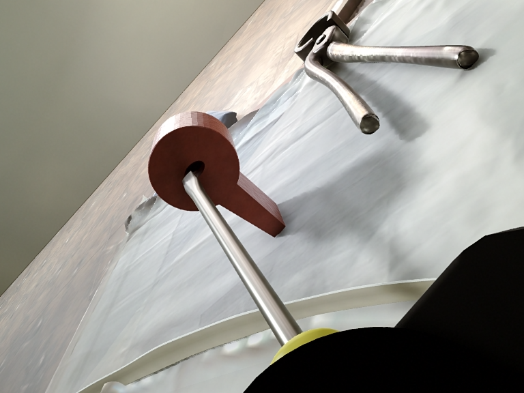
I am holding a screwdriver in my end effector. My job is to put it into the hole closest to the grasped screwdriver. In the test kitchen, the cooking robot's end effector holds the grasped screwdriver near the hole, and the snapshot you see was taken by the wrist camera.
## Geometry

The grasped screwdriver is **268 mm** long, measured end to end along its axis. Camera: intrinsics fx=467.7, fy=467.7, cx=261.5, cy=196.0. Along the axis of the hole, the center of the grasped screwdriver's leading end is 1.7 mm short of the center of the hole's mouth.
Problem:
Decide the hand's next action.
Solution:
Swing the screwdriver's tail end 12° left, pivoting on its leading end. Move the screwdriver 4.3 mm right and 2.7 mm to the near side. Then push it straight in.

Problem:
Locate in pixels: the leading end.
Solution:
[186, 176]

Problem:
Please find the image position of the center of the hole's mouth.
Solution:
[194, 170]

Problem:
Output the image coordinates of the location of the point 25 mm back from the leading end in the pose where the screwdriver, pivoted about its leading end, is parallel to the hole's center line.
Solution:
[186, 194]
